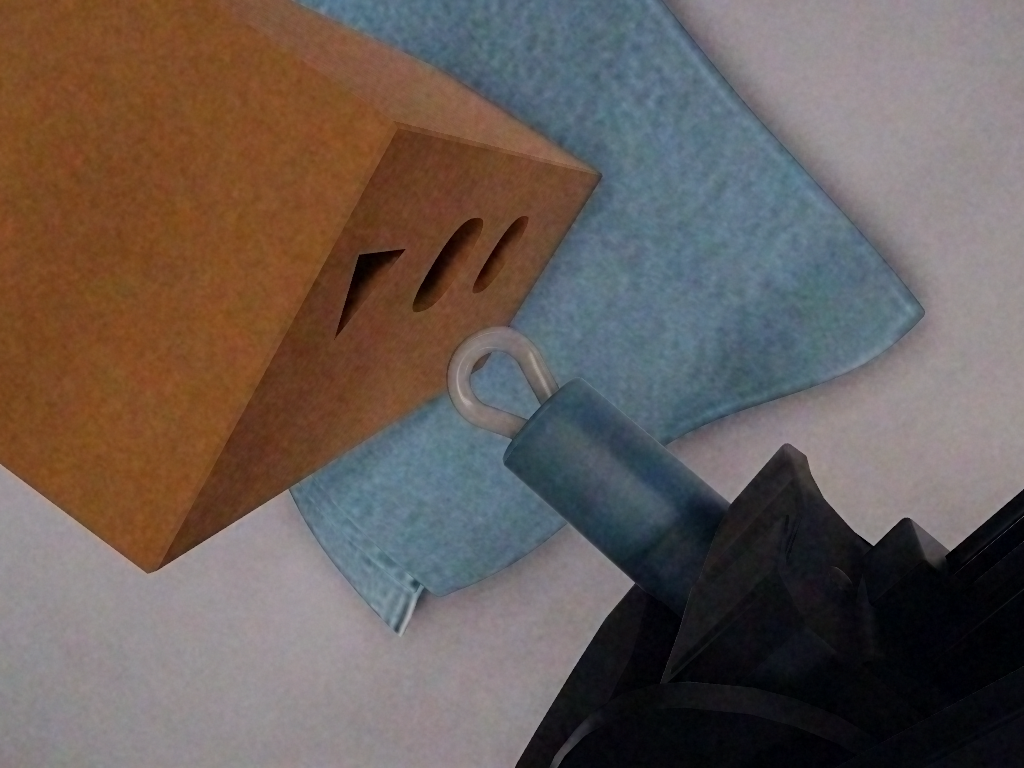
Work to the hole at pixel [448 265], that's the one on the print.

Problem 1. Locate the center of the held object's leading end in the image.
[457, 345]
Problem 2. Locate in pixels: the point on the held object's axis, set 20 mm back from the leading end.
[584, 455]
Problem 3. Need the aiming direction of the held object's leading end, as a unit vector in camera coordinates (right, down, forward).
[-0.75, -0.65, 0.09]
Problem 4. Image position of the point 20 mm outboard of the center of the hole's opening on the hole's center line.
[565, 344]
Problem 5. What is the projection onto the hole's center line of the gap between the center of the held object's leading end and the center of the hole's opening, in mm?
10.7
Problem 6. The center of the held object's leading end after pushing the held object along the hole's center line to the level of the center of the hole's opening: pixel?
[385, 296]
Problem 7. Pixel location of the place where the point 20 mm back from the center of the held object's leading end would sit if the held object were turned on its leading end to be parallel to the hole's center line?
[595, 440]
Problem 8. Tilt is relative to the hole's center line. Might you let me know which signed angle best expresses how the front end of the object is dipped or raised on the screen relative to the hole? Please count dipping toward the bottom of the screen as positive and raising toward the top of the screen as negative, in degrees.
-6°
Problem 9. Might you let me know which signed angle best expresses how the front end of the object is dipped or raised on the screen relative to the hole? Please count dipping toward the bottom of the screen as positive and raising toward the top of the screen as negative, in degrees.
-6°
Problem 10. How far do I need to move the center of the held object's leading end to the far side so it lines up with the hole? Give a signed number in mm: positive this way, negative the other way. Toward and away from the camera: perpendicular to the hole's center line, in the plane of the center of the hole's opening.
18.8
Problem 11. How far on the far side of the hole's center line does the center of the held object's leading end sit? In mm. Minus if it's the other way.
-18.8
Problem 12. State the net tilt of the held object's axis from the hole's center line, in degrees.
6
